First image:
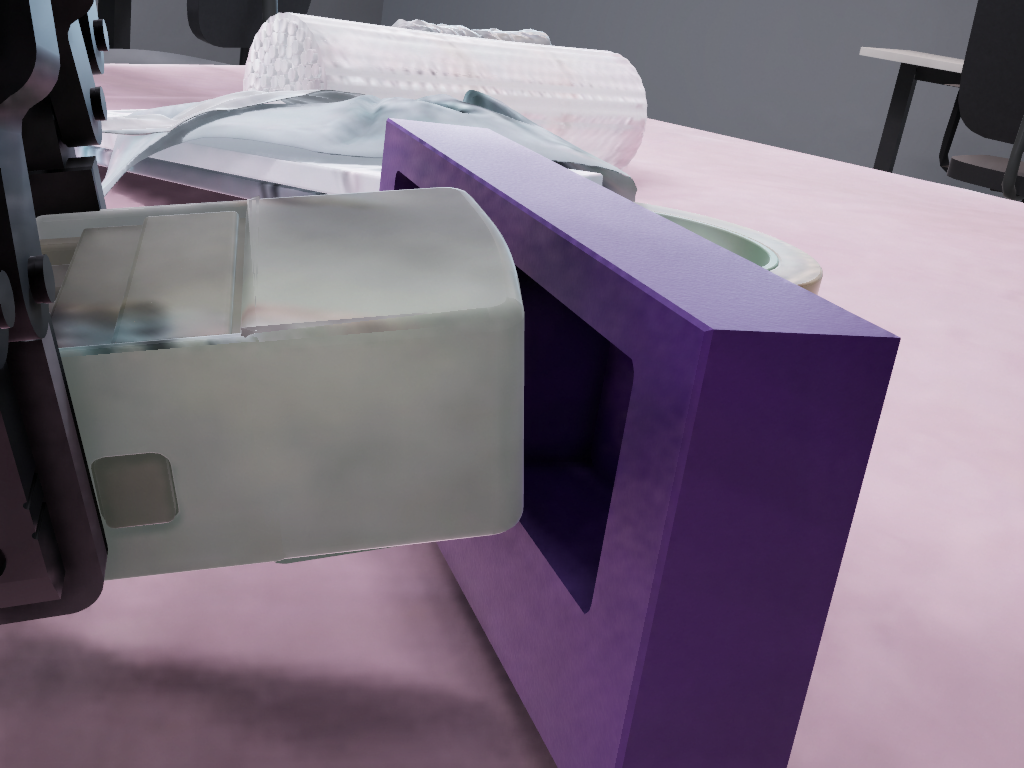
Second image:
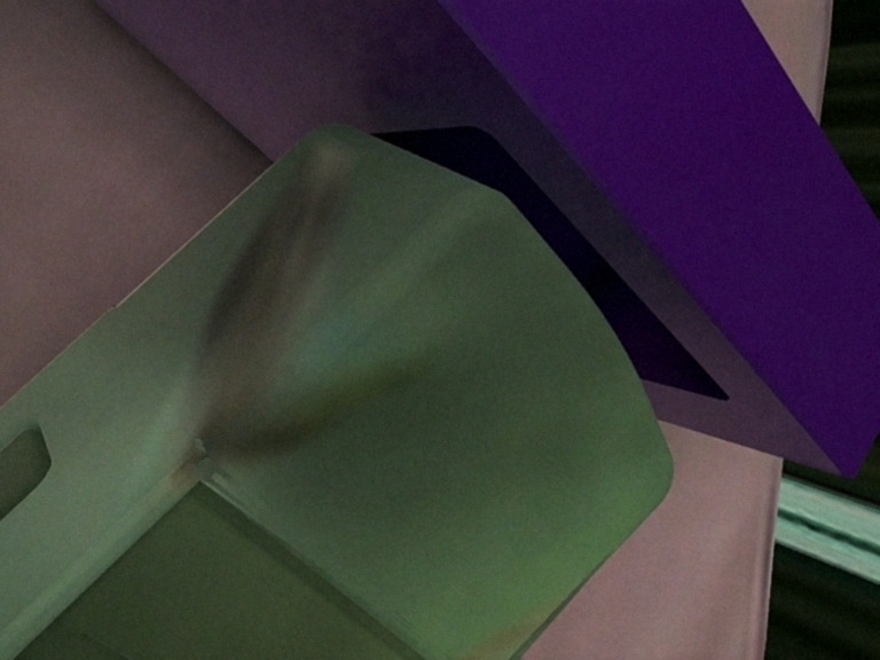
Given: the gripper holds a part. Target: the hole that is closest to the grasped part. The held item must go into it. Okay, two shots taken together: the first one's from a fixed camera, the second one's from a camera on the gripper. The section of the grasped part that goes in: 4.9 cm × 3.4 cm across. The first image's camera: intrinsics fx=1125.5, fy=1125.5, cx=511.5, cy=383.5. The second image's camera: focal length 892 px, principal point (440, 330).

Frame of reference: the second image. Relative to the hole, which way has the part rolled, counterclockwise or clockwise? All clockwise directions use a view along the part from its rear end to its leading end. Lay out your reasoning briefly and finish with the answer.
Across its leading end, its midline runs from (451, 168) to (588, 375)
Matched to the hole, that would run from (440, 164) to (600, 382)
So it's rolled about 8° clockwise
Final answer: clockwise
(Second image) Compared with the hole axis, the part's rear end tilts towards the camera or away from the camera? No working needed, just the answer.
away
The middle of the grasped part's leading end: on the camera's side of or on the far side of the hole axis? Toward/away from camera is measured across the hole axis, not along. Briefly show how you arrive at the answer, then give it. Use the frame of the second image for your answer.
The second image: leading end at (527, 282), hole at (525, 268)
The first image: leading end at (509, 344), hole at (543, 420)
Let g be the gap along the axis, d the offset away from the second image's camera, and s the offset to the right in the second image
s ≈ 1.1 mm
In the second image it looks 1.2 mm out along the axis: 0.95 g + 0.32 d = 1.2
In the first image it looks -11.2 mm across the axis (down is positive): 0.98 d - 0.22 s = -11.2
Solving: g = 5.0 mm, d = -11.2 mm
Final answer: camera's side
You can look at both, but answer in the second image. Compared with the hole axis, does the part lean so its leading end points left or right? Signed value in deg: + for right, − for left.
12
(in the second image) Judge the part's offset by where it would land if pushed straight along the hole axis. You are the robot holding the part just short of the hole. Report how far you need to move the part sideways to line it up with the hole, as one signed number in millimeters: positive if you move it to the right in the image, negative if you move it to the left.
-1.1 mm
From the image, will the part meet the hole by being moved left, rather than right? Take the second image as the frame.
Yes
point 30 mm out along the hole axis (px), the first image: (342, 418)
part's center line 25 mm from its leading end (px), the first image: (339, 359)
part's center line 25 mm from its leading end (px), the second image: (368, 437)
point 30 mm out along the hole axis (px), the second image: (394, 467)
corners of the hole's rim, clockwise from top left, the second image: (321, 137), (482, 124), (735, 404), (550, 355)
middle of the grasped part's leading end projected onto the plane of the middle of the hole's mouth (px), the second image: (549, 247)
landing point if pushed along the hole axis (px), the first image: (540, 345)
